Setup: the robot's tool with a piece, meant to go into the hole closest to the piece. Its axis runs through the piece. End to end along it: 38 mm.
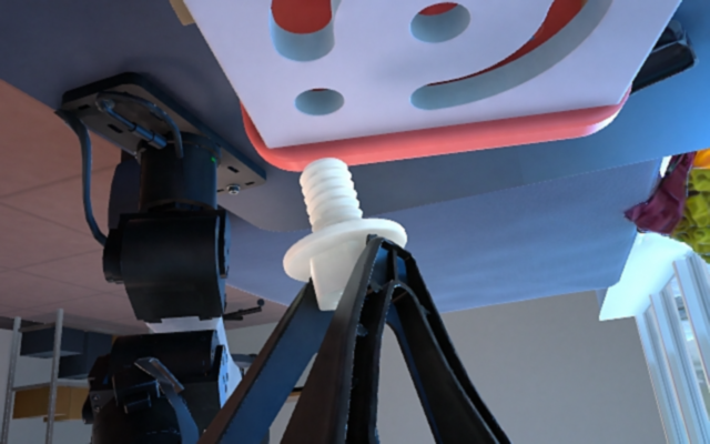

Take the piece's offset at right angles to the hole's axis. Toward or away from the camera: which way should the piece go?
Away from the camera
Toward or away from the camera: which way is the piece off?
Toward the camera
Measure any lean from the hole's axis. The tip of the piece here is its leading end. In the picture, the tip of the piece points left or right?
left
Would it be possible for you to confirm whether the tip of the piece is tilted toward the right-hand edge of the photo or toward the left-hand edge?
It is tilted toward the left-hand edge.
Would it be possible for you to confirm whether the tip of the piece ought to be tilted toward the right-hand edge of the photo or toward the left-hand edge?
It ought to be tilted toward the right-hand edge.
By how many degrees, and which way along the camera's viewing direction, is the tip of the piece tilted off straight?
5° away from the camera
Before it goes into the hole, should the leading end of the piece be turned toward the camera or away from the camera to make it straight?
toward
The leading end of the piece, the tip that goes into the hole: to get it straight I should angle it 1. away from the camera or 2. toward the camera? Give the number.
2
